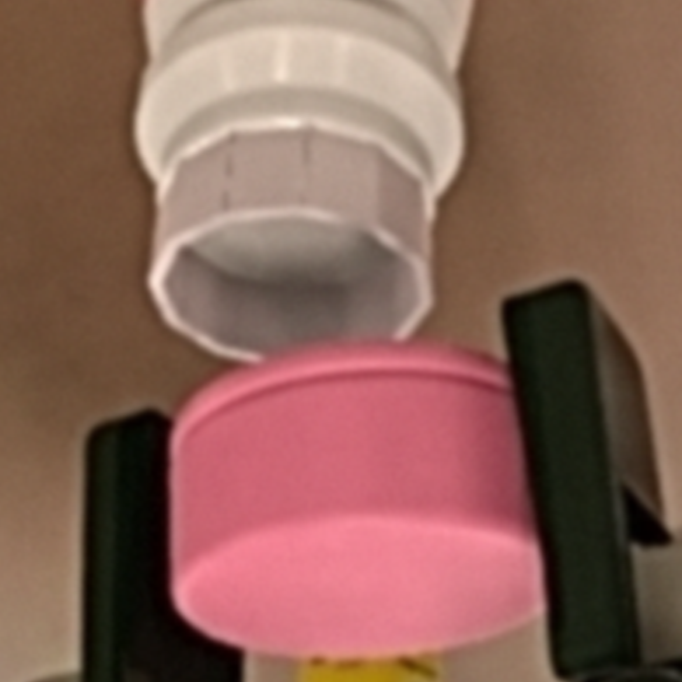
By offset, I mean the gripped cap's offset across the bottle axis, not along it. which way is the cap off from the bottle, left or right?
right
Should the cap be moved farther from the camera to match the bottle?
Yes
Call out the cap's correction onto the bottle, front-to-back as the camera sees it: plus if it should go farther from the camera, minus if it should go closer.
+8 mm
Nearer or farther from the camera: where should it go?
farther
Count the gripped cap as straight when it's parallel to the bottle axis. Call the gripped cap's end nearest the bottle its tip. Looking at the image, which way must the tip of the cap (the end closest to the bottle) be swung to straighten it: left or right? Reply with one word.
right
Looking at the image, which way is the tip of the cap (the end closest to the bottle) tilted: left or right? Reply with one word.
left
